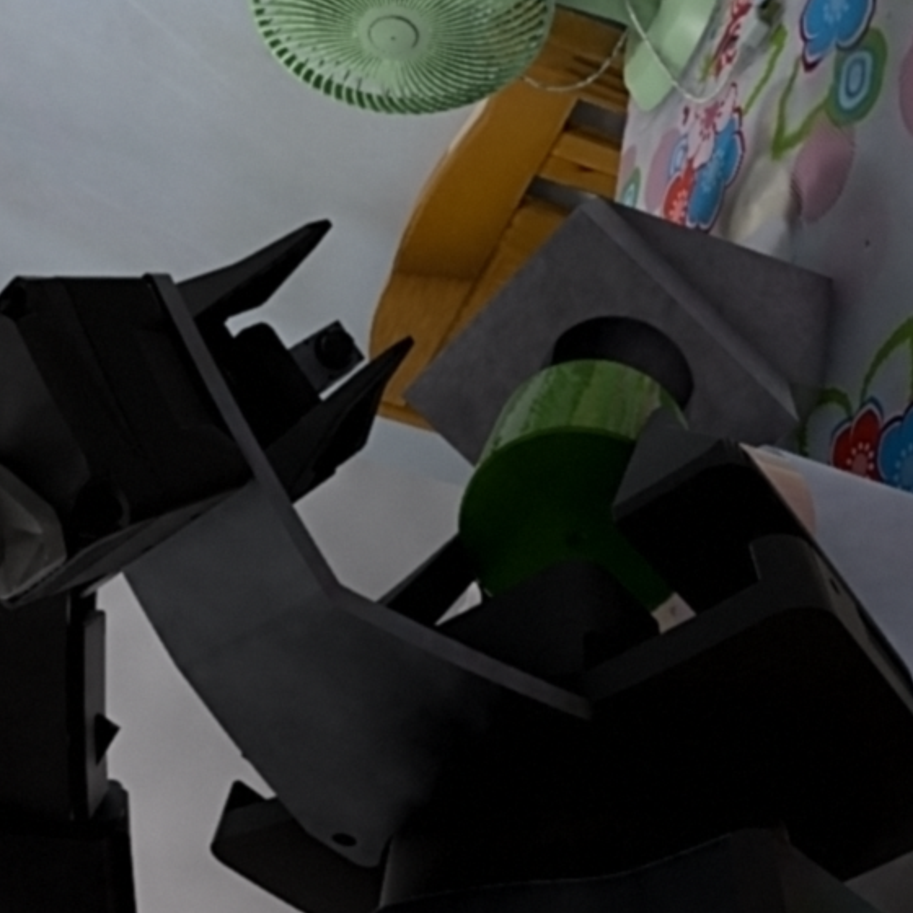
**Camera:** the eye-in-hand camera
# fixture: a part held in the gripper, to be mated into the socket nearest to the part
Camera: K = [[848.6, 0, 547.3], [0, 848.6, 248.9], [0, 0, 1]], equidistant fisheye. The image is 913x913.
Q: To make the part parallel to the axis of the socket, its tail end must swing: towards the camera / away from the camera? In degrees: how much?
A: Towards, 1°

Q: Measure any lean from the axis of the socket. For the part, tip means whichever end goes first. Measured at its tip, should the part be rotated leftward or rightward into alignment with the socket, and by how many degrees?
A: Rightward, 4°

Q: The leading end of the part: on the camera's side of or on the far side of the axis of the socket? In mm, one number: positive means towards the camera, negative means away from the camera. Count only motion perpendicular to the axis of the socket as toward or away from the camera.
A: +2.3

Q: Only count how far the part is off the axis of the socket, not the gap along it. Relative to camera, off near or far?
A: Near
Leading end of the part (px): [591, 454]
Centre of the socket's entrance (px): [614, 393]
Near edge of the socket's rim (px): [641, 320]
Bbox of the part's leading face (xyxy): [493, 359, 691, 540]
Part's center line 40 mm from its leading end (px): [578, 526]
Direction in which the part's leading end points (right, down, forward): [0.12, -0.17, 0.98]
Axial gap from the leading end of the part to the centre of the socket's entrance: 61.2 mm
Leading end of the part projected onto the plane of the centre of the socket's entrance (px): [617, 386]
